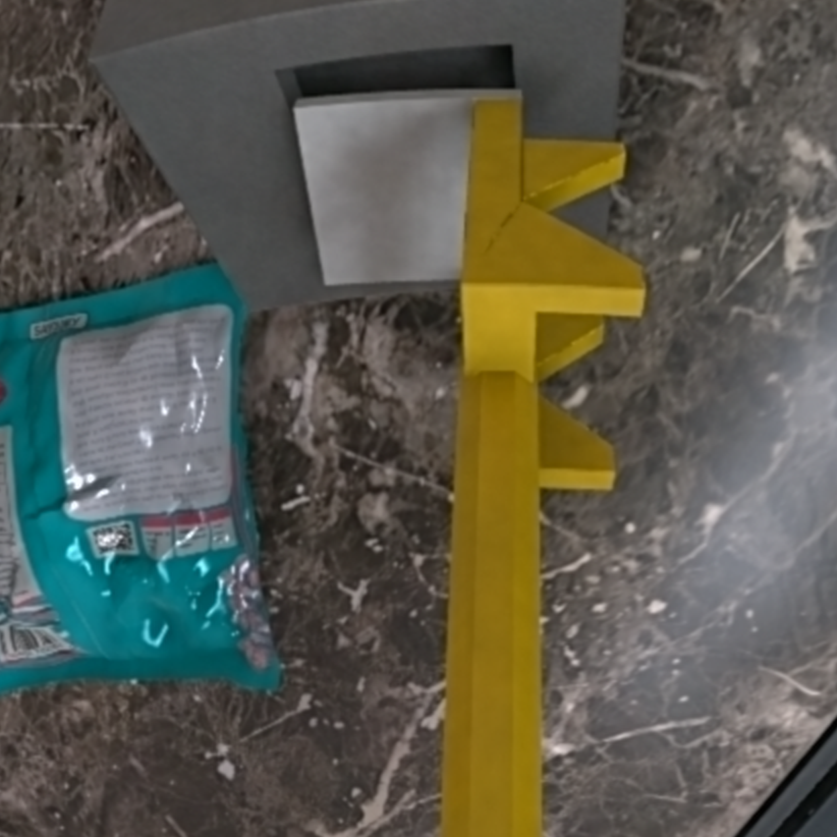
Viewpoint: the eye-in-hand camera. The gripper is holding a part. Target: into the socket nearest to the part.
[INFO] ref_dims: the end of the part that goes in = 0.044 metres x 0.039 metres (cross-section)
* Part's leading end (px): (414, 185)
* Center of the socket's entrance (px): (408, 131)
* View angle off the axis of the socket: 47°
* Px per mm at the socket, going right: 5.4
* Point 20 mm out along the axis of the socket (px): (407, 206)
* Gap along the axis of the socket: 10 mm
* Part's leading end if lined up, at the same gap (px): (407, 168)
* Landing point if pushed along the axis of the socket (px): (415, 148)

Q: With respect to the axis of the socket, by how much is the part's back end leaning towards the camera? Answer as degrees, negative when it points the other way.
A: 19

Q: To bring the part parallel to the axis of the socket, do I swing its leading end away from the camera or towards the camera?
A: Towards

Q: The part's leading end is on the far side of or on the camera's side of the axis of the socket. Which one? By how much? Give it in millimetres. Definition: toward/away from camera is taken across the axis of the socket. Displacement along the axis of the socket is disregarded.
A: 5 mm to the far side

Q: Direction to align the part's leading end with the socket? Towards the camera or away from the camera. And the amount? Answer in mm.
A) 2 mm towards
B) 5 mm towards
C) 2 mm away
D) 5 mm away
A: B

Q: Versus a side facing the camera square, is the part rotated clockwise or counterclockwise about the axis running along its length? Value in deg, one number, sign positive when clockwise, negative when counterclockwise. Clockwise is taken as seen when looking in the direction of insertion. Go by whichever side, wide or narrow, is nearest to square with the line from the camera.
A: -10

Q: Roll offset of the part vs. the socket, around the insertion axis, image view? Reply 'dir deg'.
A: cw 3

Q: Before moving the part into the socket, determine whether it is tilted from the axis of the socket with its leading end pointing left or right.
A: Right
